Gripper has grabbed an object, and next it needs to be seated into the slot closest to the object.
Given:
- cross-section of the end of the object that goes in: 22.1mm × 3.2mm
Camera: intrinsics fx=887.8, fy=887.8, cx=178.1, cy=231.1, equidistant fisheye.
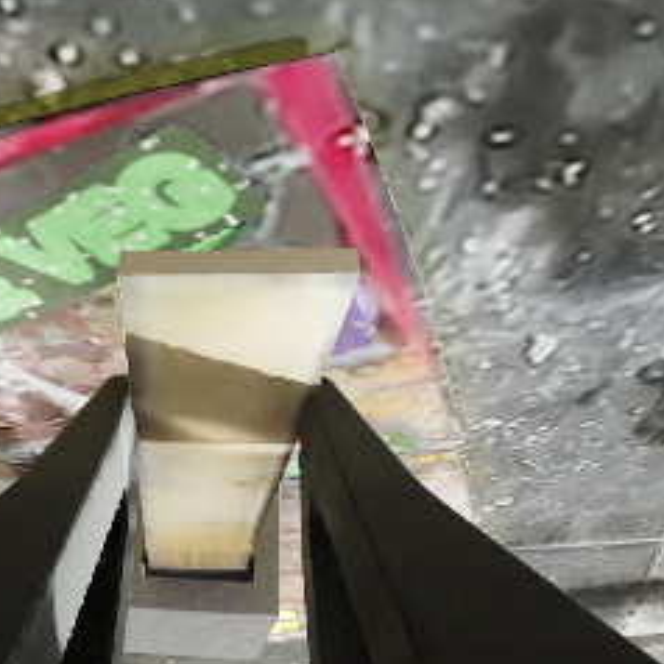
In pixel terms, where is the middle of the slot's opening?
(198, 565)
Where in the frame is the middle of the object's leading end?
(197, 562)
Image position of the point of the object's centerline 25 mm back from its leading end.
(200, 536)
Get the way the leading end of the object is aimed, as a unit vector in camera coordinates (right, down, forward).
[0.00, 0.55, 0.84]
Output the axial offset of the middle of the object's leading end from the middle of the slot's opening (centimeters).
0.3 cm
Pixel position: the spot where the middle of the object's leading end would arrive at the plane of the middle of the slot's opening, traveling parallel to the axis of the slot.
(196, 565)
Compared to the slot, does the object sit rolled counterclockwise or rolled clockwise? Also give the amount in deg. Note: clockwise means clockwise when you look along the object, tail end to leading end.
counterclockwise, 3°
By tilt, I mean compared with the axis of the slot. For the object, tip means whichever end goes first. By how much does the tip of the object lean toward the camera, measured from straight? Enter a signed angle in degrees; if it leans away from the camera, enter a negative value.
-6°
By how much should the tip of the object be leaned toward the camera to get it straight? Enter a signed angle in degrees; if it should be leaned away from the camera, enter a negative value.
6°
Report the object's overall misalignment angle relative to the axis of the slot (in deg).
6°
